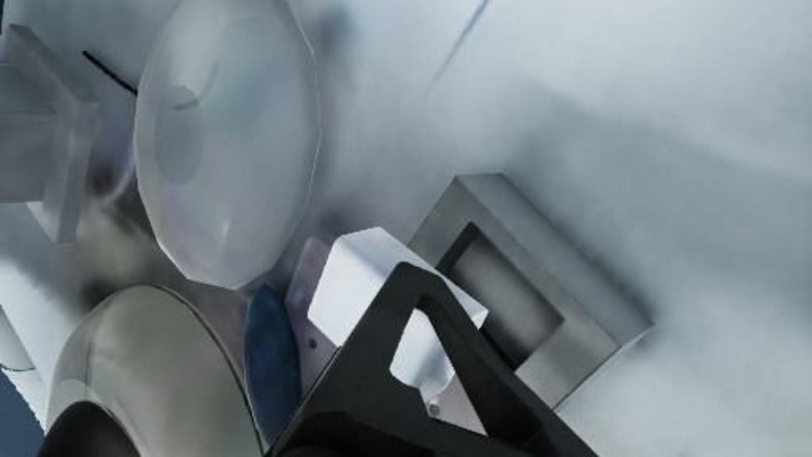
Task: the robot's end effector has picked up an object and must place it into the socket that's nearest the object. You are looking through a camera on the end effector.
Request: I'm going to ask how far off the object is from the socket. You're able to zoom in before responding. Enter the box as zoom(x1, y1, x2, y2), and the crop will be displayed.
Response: zoom(290, 110, 600, 420)
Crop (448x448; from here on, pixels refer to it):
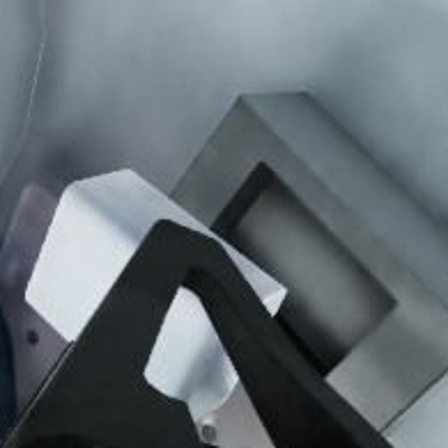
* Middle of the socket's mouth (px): x=285, y=276
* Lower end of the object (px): x=179, y=281
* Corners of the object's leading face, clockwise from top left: x=132, y=166, x=289, y=287, x=227, y=399, x=86, y=275
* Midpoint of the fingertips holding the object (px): x=144, y=289
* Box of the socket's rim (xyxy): [189, 157, 398, 395]
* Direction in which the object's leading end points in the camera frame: [0.60, -0.17, 0.78]
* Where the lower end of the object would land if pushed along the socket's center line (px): x=245, y=261
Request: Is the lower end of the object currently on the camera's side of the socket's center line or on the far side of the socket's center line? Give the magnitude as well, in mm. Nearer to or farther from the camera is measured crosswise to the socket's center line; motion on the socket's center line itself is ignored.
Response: 9.8 mm to the far side
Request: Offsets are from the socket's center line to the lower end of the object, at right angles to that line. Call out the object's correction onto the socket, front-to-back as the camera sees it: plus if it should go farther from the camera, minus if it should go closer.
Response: -9.8 mm
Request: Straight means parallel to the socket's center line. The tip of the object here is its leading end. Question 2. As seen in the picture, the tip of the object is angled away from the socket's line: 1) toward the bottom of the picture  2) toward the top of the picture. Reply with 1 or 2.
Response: 2
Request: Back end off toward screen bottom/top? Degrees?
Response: Toward screen bottom, 5°
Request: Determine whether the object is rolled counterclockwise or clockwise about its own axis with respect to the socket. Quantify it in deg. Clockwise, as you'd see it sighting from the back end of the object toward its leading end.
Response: 10 degrees counterclockwise
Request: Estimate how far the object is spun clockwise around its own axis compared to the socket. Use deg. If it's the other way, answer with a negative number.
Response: -10
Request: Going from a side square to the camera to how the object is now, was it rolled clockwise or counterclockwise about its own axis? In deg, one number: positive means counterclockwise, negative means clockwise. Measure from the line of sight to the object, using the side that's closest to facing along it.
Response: +32
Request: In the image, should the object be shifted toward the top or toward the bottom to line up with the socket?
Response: Toward the bottom
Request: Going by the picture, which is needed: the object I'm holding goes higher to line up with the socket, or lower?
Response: lower
